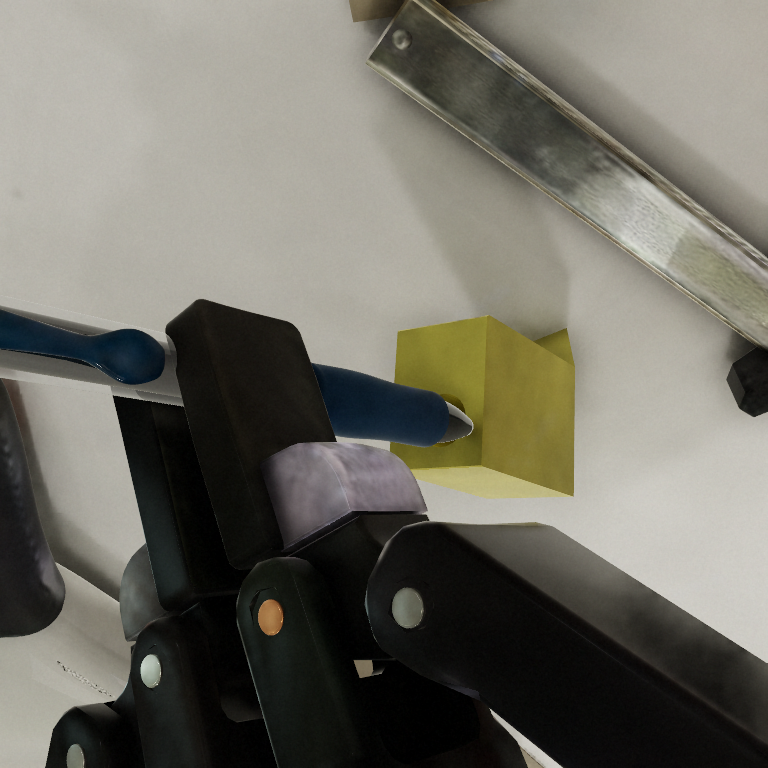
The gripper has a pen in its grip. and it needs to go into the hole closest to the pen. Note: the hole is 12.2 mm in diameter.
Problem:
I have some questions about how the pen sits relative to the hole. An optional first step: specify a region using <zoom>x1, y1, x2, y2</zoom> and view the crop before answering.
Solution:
<zoom>340, 340, 590, 590</zoom>
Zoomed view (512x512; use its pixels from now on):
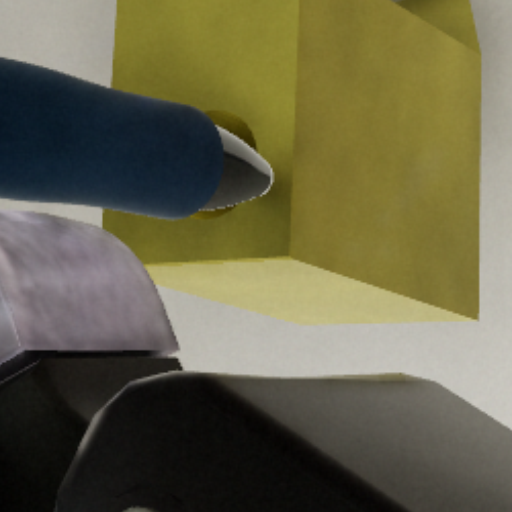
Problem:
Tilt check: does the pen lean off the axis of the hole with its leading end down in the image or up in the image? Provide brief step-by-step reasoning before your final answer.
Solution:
Leading end at (257, 177)
30 mm back along its center line: (88, 144)
If it were straight, that would be at (87, 111)
The difference has a component of 30.2 px down in the image
At about 10.86 px/mm, that's 30.2 / 10.86 = 2.8 mm
Its rear end leans asin(2.8 / 30) = 5° that way, so its leading end points up in the image
Final answer: up
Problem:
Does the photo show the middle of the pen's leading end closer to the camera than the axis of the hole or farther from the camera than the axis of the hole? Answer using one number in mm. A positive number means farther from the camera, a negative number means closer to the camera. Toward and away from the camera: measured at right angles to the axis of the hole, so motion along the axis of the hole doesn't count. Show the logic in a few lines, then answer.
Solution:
Leading end at (257, 177), hole at (209, 164)
Gap along the axis ≈ 0.9 mm
Pushed straight in, it lands at (262, 179)
Its miss has a component of 54.9 px closer to the camera
Scale that way ≈ 7.68 px/mm
Offset = 54.9 / 7.68 = 7.1 mm
Final answer: -7.1
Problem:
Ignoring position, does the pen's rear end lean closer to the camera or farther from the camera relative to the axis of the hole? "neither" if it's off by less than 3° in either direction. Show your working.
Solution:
If it were straight, the pen would be seen about 34° from end-on
It's seen about 32° from end-on
Its rear end leans 34 - 32 = 2° closer to the camera, so its leading end points farther from the camera
Final answer: neither
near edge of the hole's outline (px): (253, 181)
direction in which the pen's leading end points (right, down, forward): [0.59, 0.14, 0.79]
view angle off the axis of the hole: 36°
